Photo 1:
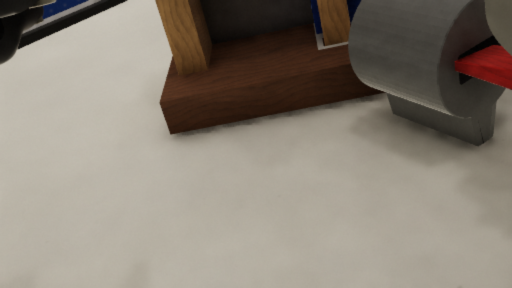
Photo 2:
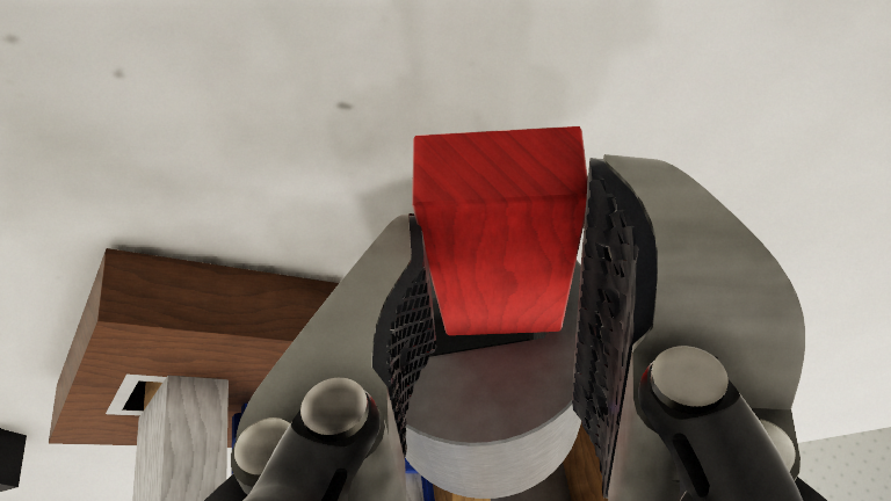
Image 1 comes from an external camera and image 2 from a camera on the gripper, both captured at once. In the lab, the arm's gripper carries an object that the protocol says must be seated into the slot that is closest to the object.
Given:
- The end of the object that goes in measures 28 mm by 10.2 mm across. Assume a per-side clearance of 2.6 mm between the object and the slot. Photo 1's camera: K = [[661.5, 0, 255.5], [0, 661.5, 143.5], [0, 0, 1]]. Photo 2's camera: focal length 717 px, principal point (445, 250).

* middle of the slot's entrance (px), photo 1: (482, 56)
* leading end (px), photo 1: (473, 57)
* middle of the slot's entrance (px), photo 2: (474, 319)
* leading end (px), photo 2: (503, 324)
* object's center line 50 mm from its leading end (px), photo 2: (500, 220)
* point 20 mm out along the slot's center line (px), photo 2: (470, 282)
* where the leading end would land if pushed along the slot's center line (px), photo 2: (503, 325)
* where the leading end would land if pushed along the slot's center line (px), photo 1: (472, 57)

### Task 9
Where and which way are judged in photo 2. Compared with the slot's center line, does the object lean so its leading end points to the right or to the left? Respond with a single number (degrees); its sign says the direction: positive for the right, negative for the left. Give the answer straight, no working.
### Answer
0

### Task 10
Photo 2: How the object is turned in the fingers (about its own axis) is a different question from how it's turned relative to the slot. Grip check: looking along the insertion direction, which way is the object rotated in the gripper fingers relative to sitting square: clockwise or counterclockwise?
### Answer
Counterclockwise

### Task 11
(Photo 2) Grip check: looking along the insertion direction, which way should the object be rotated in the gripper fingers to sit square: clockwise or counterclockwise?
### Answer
Clockwise

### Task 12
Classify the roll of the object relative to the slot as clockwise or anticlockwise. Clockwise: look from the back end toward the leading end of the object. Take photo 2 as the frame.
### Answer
clockwise

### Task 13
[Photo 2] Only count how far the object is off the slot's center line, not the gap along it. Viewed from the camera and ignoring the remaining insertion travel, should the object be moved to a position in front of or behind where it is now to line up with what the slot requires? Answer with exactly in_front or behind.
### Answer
behind

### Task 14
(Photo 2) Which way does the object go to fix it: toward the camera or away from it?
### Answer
Away from the camera, 2 mm.

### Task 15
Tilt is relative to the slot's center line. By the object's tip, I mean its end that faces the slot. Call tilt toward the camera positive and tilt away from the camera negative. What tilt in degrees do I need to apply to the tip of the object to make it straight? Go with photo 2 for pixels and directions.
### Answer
+2°

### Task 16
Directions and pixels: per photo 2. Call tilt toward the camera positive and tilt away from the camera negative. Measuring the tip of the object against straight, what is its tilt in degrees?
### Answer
-2°
